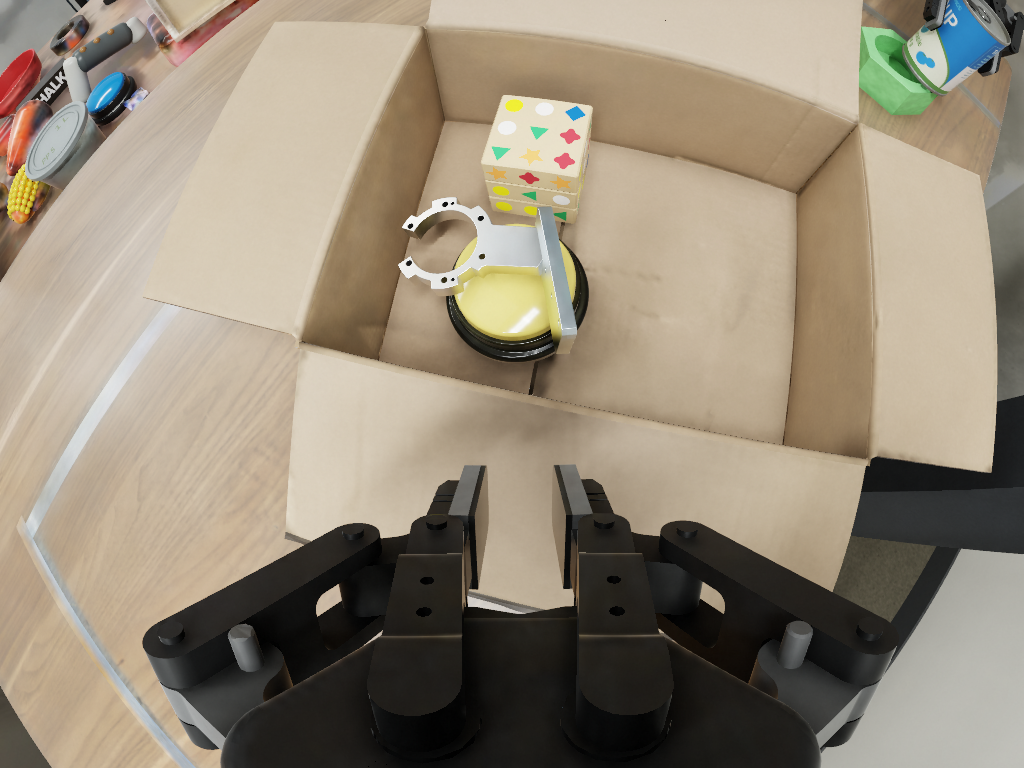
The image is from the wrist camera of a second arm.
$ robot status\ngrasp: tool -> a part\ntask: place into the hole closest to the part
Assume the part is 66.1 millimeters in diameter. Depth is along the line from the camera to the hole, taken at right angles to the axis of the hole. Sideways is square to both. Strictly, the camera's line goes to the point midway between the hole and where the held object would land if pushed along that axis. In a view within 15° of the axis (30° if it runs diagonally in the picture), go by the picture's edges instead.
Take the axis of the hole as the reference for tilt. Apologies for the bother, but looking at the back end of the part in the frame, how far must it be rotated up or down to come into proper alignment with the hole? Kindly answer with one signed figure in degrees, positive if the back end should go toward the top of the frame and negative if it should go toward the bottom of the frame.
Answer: +7°

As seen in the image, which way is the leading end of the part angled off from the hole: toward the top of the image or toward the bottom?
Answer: top

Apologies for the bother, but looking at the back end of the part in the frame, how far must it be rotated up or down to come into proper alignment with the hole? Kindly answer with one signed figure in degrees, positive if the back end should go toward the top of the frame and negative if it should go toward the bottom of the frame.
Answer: +7°

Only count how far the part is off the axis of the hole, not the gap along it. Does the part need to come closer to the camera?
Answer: Yes.

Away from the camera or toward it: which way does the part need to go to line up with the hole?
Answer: toward

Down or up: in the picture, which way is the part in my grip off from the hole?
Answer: down

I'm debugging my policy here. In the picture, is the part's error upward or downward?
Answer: Downward

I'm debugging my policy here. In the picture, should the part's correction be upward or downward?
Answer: Upward
